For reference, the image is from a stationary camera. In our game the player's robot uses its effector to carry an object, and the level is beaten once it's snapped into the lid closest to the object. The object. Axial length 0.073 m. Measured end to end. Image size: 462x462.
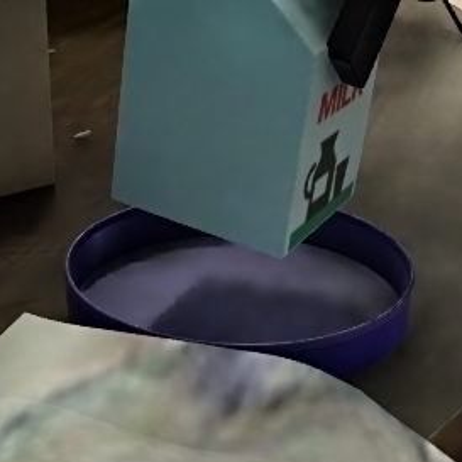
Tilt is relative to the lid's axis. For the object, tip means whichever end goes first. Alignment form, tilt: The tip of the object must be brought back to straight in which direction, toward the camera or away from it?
The tip must be brought back 2° toward the camera.
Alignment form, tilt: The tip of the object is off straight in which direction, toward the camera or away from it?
The tip is off straight by 2° away from the camera.
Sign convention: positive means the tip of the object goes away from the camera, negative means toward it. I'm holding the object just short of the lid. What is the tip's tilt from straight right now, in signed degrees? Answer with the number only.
2
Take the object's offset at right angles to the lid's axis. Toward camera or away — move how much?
4.1 mm toward the camera.
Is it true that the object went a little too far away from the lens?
Yes
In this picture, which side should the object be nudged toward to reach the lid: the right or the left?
It should be nudged toward the right.
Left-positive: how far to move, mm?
-1.8 mm
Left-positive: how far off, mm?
1.8 mm
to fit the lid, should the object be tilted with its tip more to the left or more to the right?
right
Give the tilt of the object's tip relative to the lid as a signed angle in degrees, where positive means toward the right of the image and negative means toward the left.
-8°
